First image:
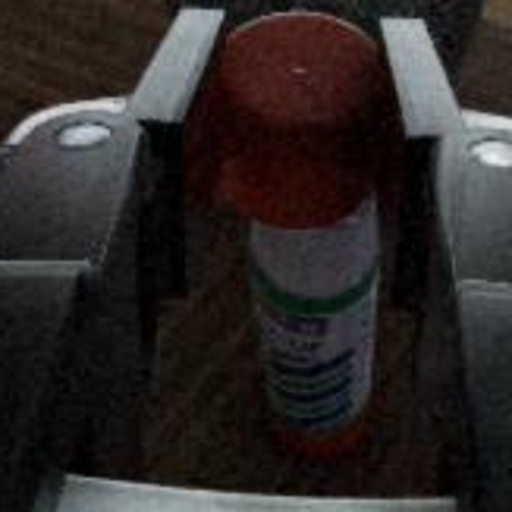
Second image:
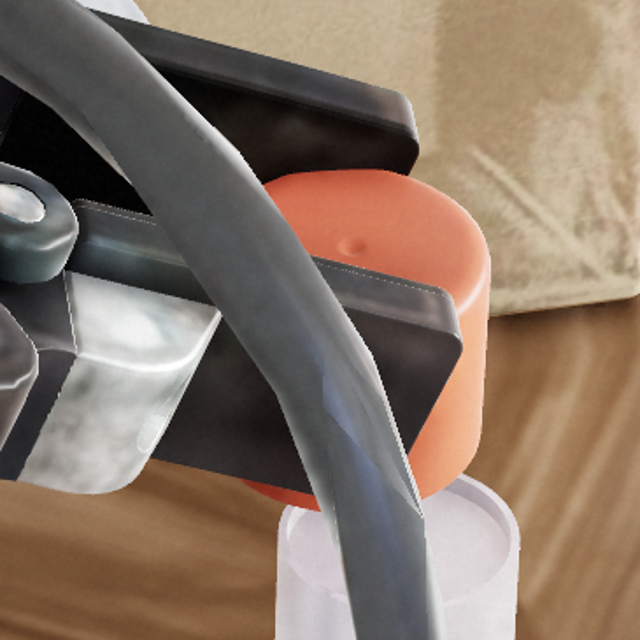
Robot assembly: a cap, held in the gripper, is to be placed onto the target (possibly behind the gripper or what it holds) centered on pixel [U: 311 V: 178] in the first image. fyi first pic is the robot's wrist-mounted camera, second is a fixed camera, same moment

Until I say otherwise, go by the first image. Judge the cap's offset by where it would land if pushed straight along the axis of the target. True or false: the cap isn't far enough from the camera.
True
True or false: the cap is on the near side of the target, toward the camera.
True
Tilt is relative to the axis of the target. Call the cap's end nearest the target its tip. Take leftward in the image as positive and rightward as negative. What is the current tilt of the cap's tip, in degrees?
3°
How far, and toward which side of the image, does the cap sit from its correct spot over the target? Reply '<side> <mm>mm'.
left 2.5mm
